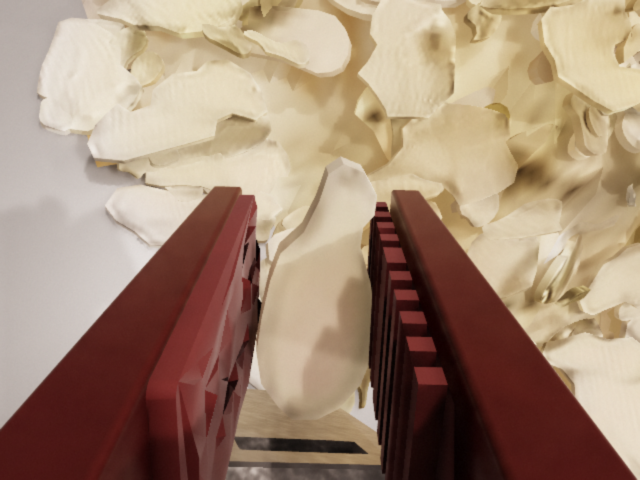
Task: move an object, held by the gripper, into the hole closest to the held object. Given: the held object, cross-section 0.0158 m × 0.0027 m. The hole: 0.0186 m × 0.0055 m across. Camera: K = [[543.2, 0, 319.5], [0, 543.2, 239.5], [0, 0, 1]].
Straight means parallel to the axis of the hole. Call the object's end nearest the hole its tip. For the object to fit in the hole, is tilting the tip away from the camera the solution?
No

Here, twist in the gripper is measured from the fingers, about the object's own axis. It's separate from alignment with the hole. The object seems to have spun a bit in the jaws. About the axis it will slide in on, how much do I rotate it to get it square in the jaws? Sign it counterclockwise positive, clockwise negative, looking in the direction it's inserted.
-14°

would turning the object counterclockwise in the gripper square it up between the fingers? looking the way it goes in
no

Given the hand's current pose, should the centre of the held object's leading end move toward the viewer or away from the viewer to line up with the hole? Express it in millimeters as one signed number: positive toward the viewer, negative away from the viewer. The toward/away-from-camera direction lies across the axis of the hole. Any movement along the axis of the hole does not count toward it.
0

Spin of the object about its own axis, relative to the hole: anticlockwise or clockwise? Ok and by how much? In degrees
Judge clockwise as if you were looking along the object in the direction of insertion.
5 degrees clockwise

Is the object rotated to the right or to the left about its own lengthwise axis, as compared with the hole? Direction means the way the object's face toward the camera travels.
left
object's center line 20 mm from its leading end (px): (328, 276)
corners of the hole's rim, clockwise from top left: (230, 436), (353, 441), (370, 454), (240, 450)
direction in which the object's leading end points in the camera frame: [-0.15, 0.96, 0.25]
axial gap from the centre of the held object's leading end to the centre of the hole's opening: 4 mm
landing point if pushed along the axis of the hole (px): (301, 445)
